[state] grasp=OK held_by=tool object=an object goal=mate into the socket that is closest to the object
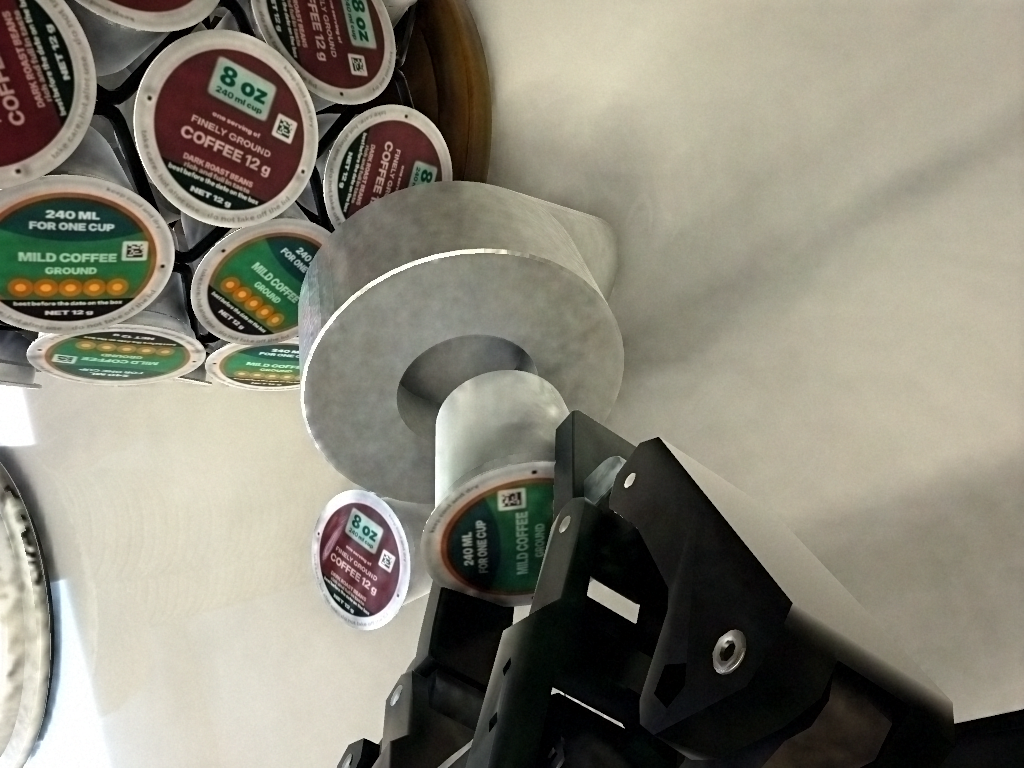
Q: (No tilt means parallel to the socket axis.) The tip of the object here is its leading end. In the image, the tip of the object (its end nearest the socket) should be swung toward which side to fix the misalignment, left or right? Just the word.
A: left
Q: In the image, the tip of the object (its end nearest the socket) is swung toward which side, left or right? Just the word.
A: right
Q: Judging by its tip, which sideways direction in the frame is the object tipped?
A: Right
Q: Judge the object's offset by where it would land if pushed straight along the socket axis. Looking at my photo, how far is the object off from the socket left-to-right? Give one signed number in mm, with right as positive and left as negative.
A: +6.6 mm
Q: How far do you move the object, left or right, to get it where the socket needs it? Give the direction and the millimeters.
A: 6.6 mm left
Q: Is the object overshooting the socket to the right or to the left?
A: right
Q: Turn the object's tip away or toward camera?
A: toward
